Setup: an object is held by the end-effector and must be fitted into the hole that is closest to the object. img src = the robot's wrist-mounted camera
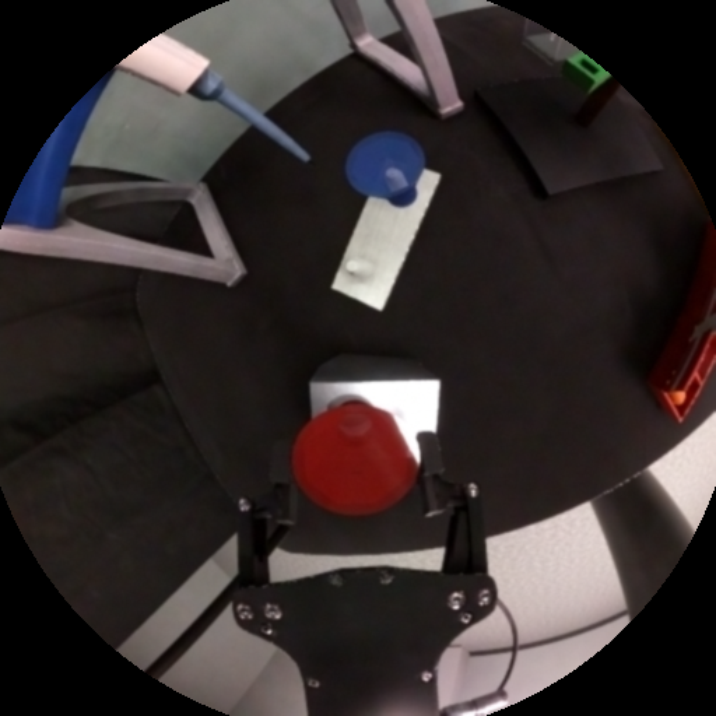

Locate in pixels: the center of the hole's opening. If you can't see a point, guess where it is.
(350, 419)
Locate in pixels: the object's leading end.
(354, 420)
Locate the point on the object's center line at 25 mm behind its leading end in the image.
(355, 435)
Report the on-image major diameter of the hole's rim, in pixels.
55
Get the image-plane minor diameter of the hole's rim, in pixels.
50
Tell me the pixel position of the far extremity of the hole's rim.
(350, 444)
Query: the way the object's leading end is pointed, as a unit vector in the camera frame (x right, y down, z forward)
[-0.02, -0.07, 1.00]
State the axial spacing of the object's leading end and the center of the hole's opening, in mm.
1.3
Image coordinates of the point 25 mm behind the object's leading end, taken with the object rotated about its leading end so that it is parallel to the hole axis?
(355, 438)
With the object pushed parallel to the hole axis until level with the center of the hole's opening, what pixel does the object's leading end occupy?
(354, 419)
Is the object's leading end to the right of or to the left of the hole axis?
Right
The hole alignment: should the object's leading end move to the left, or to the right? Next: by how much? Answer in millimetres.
2.9 mm left
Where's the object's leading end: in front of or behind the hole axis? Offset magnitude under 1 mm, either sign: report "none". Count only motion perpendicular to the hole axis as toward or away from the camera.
none
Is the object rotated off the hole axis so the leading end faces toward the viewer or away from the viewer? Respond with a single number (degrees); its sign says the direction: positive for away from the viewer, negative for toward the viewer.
+4.6
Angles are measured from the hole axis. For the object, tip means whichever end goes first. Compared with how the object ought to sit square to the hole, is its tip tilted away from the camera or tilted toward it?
Away from the camera
